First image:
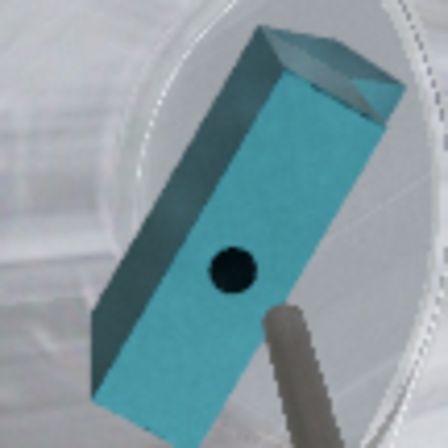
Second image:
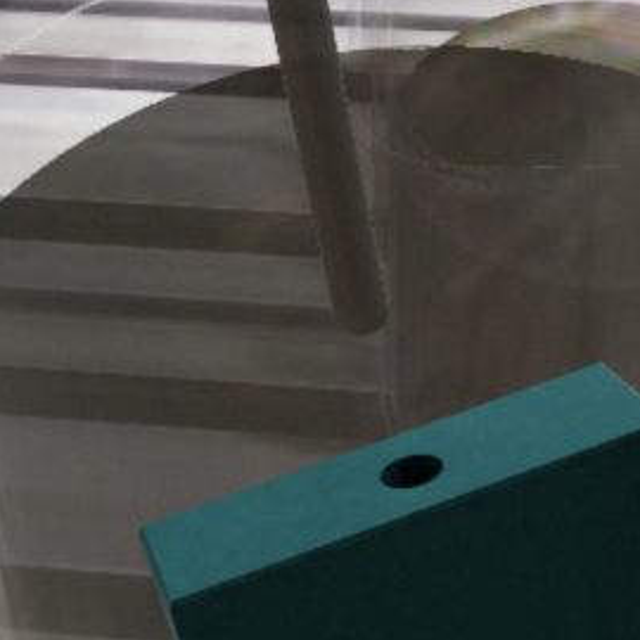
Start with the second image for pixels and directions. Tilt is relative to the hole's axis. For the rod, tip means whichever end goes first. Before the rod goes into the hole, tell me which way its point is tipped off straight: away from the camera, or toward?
Toward

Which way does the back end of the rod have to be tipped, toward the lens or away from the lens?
Toward the lens

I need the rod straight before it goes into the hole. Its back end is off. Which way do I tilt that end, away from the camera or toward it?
Toward the camera.

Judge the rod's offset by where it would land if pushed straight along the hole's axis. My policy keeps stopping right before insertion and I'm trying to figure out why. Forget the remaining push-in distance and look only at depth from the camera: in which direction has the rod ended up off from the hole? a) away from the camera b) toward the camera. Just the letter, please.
a

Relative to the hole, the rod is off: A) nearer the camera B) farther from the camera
B

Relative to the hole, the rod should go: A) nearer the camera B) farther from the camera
A

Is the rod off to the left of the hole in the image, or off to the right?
It's off to the left.

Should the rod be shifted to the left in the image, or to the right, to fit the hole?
It should be shifted to the right.

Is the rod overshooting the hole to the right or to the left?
left

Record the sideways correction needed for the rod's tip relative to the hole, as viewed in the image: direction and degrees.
Right, 2°

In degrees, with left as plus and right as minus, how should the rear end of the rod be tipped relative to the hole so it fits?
+2°
